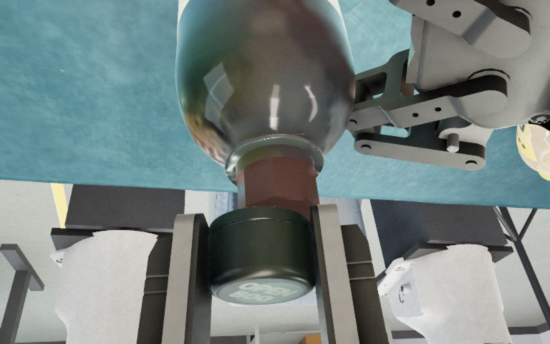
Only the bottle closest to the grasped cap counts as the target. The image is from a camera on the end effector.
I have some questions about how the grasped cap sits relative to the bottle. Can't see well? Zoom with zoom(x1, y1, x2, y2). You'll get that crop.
zoom(170, 130, 370, 330)
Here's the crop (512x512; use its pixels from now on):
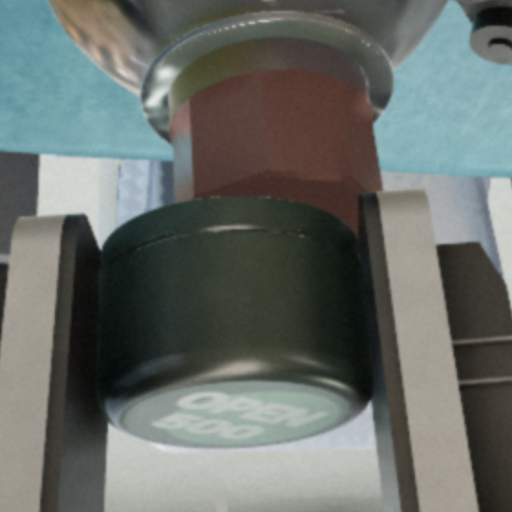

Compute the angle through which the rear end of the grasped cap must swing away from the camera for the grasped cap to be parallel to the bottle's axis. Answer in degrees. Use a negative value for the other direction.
-2

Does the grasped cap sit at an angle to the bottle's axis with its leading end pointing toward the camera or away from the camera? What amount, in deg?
toward, 2°

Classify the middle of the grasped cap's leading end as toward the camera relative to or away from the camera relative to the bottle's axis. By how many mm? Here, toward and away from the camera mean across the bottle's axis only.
0 mm

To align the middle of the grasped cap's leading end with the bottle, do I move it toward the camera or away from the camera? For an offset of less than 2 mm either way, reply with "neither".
neither

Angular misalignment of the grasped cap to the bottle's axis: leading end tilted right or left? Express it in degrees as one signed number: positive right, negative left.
1

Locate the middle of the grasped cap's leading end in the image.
(230,253)

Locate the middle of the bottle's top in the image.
(280,223)

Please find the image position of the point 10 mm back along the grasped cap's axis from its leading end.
(233,336)

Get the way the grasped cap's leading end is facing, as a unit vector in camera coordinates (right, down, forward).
[-0.05, -0.85, 0.52]

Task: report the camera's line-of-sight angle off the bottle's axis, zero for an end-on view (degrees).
62°

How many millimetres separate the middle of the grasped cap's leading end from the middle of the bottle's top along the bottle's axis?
3 mm

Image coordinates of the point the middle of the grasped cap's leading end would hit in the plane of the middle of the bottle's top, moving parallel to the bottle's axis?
(228,228)
